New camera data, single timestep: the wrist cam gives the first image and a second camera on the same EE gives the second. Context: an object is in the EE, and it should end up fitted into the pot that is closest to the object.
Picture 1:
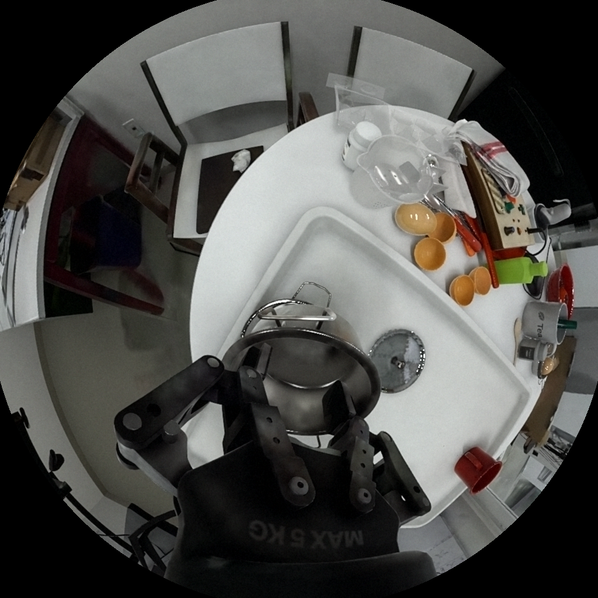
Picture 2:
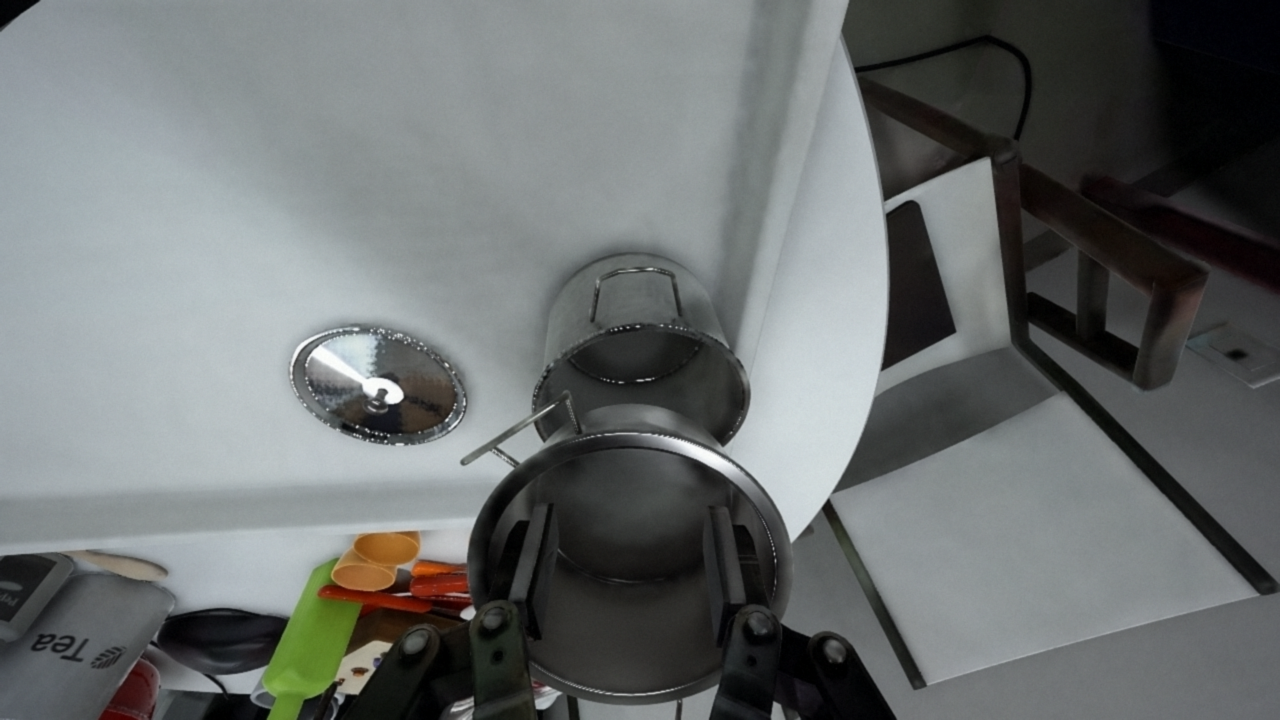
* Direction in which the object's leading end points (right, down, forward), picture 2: [0.00, -0.26, 0.96]
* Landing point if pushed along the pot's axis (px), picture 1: [303, 342]
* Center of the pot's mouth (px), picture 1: [289, 350]
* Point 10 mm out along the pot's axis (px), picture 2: [645, 431]
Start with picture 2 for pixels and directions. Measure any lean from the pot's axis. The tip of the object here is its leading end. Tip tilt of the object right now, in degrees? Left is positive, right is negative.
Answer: -3°
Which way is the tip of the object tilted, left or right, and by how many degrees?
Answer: Right, 3 degrees
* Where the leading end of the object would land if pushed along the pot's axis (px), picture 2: [627, 435]
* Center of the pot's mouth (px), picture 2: [643, 413]
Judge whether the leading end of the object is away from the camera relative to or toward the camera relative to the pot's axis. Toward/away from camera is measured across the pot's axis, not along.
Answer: Away
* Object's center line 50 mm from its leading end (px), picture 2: [629, 594]
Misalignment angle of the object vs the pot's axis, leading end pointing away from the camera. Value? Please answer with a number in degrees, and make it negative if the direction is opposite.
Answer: 25
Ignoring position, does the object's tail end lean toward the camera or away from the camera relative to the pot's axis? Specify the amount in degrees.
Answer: Toward, 25 degrees
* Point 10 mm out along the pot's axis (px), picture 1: [288, 353]
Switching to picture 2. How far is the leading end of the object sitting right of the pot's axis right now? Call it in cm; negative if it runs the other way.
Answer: -0.8
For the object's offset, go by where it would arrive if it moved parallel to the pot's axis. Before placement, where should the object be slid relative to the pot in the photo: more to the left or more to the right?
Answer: It should be slid more to the right.
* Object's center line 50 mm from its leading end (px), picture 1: [296, 403]
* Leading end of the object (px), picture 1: [305, 351]
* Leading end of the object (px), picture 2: [632, 500]
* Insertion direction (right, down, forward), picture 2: [-0.09, -0.64, 0.76]
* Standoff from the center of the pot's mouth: 3.4 cm
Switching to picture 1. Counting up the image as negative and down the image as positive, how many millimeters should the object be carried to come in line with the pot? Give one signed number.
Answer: +8 mm
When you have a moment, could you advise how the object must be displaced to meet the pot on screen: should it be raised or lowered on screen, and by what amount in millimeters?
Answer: Lowered, 8 mm
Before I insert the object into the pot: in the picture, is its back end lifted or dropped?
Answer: Dropped
